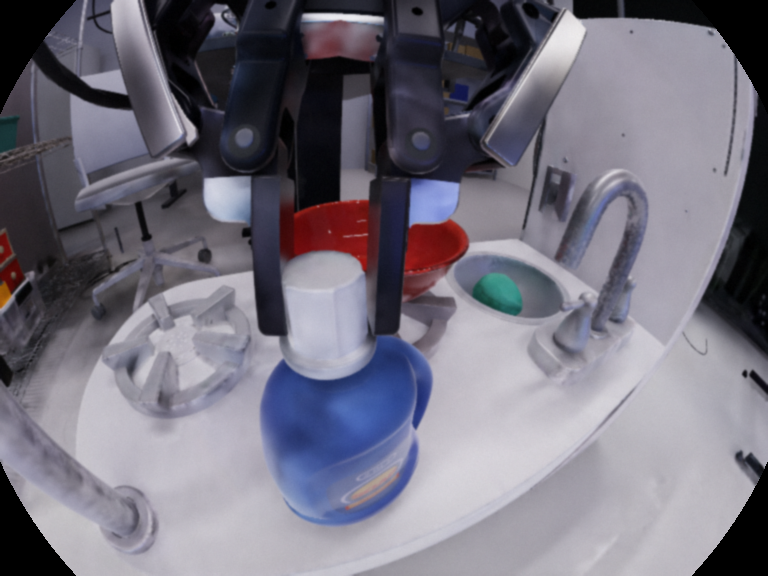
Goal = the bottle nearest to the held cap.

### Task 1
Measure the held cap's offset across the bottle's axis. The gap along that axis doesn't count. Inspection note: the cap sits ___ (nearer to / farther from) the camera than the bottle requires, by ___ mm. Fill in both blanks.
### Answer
Farther from, 2 mm
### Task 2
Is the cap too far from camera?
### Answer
Yes
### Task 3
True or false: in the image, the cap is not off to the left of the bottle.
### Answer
False
